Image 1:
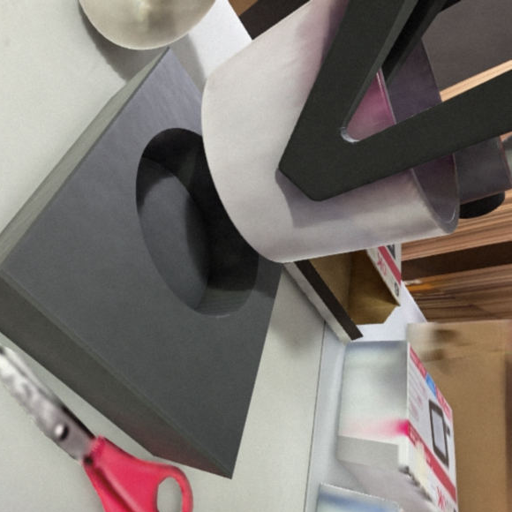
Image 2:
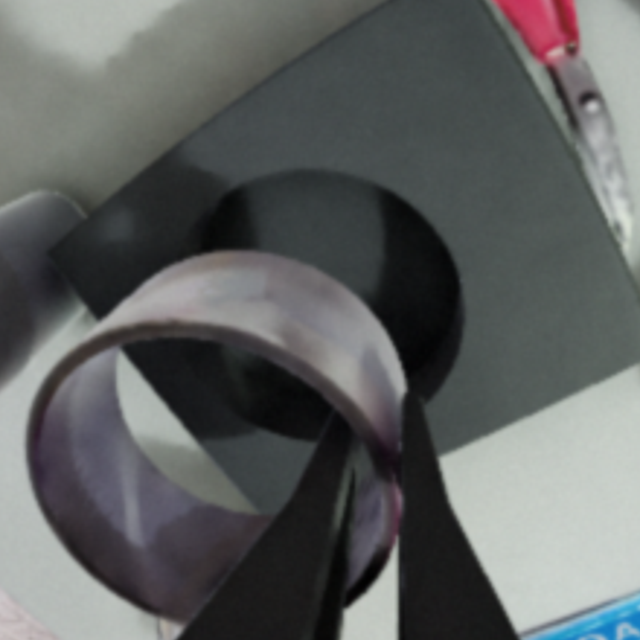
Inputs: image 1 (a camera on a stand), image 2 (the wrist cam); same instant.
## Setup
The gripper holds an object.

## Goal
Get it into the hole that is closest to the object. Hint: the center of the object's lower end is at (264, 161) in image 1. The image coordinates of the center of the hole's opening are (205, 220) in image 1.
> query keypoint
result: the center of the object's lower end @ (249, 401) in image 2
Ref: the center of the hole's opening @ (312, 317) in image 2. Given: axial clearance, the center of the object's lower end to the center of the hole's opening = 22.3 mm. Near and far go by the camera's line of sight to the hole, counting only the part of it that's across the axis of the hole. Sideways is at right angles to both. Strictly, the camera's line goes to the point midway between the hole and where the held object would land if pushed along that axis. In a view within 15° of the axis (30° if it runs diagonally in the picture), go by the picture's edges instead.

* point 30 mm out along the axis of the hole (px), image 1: (282, 193)
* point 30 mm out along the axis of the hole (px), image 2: (293, 368)
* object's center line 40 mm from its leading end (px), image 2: (205, 496)
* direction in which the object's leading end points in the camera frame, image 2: [0.13, -0.49, 0.86]
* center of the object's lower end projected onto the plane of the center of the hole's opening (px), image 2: (267, 361)
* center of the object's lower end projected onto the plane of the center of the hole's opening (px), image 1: (211, 184)

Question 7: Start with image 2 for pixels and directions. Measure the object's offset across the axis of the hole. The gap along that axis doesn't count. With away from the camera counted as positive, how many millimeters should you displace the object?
-18.2 mm

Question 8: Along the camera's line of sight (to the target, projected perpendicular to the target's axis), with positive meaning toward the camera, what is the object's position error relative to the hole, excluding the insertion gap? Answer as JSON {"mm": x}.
{"mm": -18.2}

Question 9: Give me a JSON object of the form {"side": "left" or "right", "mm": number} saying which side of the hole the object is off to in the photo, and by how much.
{"side": "left", "mm": 6.7}

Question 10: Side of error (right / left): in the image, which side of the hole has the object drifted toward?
Left

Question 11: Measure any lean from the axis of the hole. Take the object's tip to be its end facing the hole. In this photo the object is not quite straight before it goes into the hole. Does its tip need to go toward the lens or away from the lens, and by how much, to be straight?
Toward the lens, 2°

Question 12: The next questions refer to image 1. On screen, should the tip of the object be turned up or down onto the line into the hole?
down

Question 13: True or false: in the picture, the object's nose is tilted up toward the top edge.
True
